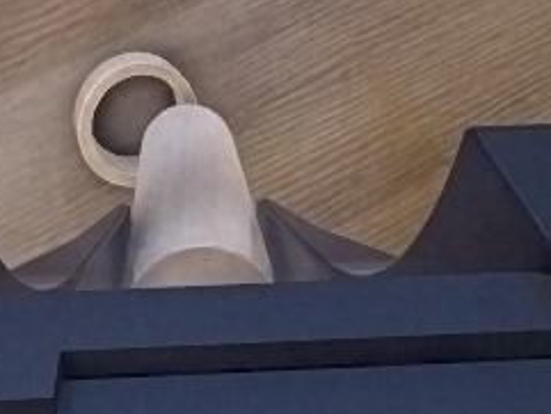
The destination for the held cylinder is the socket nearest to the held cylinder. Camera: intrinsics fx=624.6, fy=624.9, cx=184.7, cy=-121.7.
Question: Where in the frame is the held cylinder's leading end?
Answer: [187, 152]
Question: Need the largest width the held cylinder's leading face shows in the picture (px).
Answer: 97 px
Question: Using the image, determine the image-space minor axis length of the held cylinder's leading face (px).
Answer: 93 px
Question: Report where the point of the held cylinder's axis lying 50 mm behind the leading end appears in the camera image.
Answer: [193, 225]
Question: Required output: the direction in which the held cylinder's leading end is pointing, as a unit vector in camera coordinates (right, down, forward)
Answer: [-0.02, 0.08, 1.00]
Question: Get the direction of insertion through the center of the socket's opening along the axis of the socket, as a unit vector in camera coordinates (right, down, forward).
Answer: [-0.26, 0.05, 0.97]
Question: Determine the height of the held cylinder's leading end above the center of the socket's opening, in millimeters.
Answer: 16 mm
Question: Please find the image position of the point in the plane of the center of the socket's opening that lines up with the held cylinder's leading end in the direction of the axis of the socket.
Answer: [175, 134]
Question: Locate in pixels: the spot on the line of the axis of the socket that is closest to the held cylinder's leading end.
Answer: [149, 141]
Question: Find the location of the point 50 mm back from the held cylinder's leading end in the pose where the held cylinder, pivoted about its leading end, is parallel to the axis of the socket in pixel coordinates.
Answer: [241, 229]
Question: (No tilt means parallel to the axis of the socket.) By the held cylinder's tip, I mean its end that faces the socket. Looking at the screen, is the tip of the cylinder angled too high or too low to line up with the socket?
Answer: Too low
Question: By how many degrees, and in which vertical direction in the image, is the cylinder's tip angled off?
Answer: 1.9° down
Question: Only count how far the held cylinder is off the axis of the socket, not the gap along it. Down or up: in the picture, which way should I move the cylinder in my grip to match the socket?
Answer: up
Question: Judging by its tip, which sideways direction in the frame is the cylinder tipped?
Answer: Right
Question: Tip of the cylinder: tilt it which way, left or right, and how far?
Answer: 13.6° to the left
